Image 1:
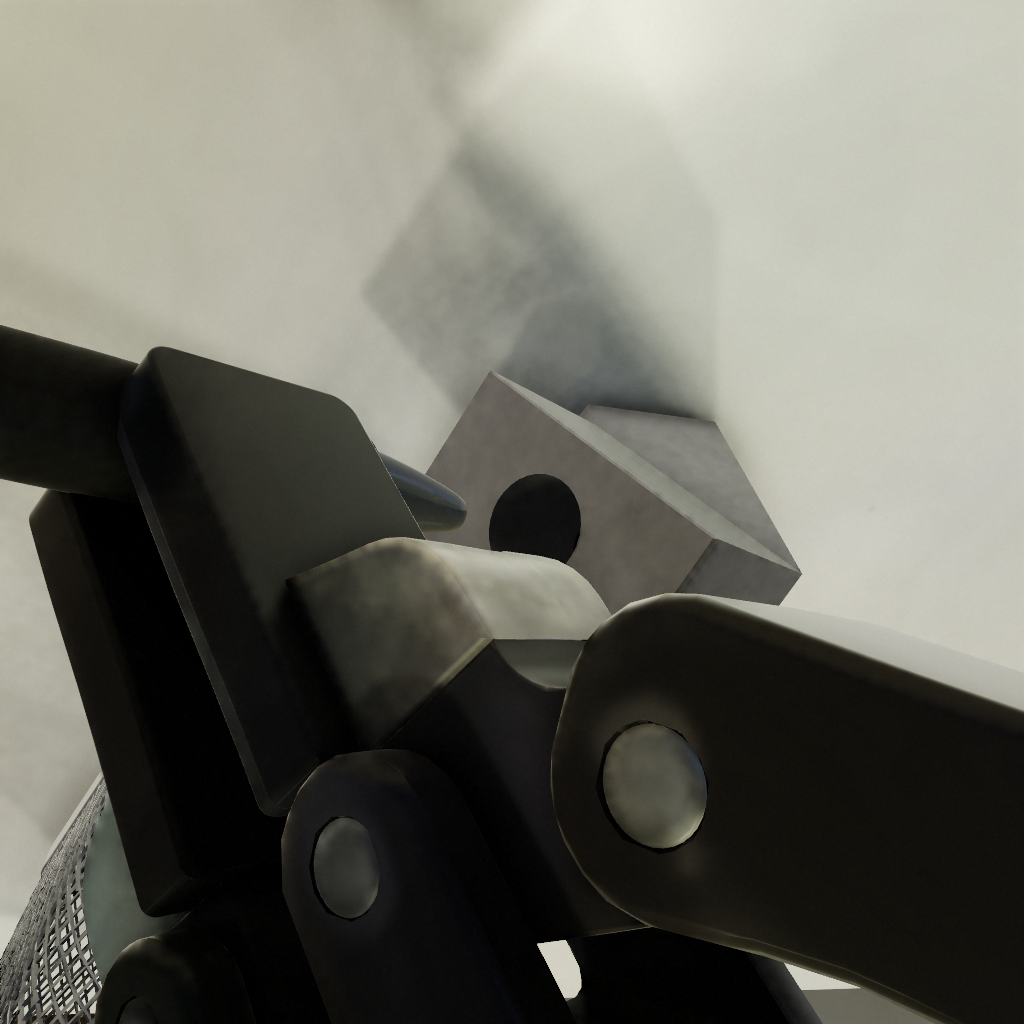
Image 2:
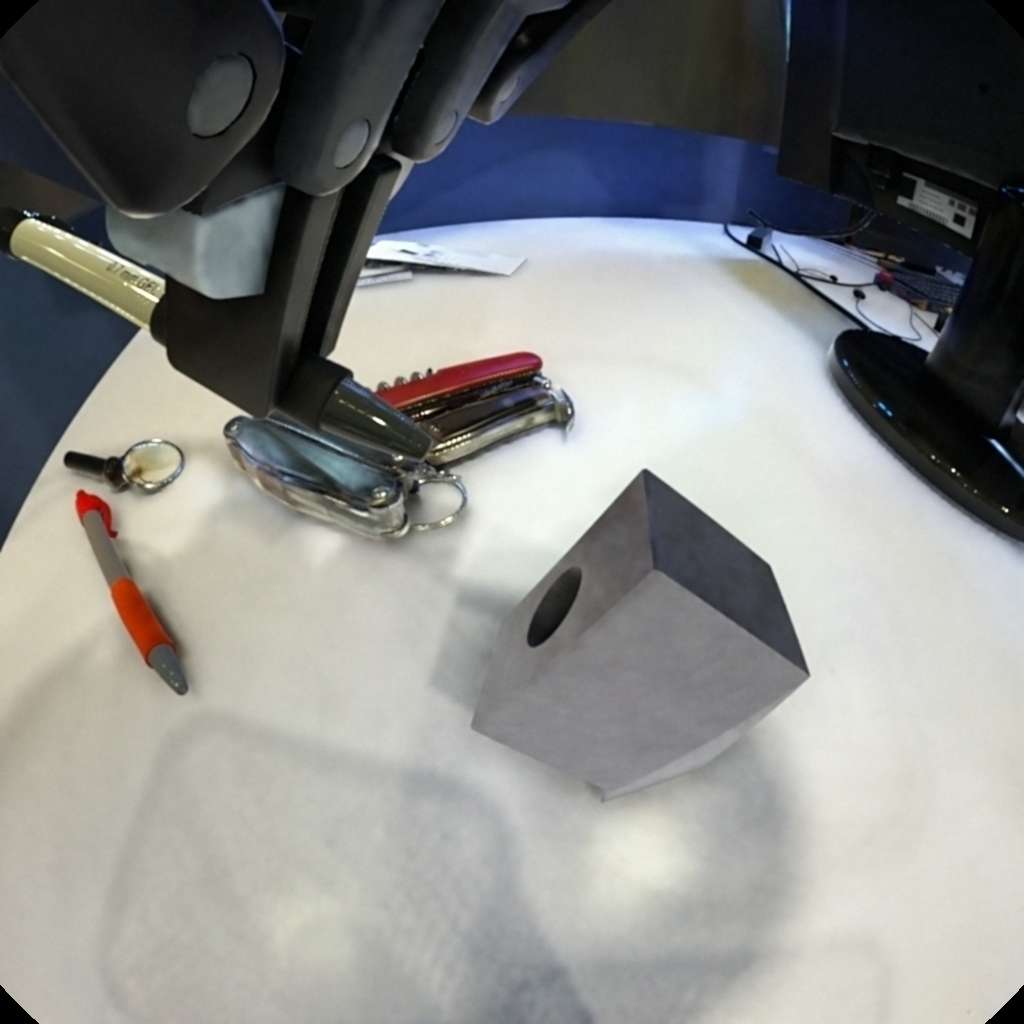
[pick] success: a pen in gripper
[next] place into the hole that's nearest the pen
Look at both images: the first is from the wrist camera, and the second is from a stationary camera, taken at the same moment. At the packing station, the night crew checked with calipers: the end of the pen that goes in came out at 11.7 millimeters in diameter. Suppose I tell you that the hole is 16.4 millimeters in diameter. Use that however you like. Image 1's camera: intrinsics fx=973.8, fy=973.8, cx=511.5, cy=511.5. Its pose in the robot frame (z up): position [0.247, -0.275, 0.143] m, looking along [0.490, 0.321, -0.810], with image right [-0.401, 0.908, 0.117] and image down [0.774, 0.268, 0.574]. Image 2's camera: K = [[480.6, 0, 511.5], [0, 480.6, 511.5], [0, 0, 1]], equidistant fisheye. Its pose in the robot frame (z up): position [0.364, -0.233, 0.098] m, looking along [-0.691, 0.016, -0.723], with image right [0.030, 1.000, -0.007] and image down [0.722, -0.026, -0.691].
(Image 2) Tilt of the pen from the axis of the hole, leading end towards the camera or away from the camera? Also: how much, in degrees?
0 degrees
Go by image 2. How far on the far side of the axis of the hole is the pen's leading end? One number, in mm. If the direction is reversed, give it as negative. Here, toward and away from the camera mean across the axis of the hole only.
-4
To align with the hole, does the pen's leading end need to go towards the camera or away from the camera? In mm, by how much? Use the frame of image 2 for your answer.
4 mm away
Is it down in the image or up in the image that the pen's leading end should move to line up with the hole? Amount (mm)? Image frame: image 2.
10 mm down
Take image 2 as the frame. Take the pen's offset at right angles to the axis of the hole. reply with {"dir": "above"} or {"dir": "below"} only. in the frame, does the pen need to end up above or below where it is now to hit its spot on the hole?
{"dir": "below"}
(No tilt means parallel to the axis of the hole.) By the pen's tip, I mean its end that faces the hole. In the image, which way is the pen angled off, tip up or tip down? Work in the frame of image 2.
Tip up
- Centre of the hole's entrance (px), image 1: (533, 527)
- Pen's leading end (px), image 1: (455, 513)
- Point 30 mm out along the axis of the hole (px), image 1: (402, 485)
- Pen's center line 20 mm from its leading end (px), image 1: (322, 479)
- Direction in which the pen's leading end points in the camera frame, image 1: [0.62, 0.18, 0.76]
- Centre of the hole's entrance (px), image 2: (553, 606)
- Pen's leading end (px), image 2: (428, 451)
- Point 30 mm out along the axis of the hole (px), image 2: (405, 514)
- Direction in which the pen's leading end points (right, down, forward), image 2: [0.87, 0.47, 0.15]
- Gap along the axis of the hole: 32 mm
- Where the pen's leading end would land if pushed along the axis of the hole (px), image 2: (593, 558)
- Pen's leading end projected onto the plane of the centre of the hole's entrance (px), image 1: (592, 555)
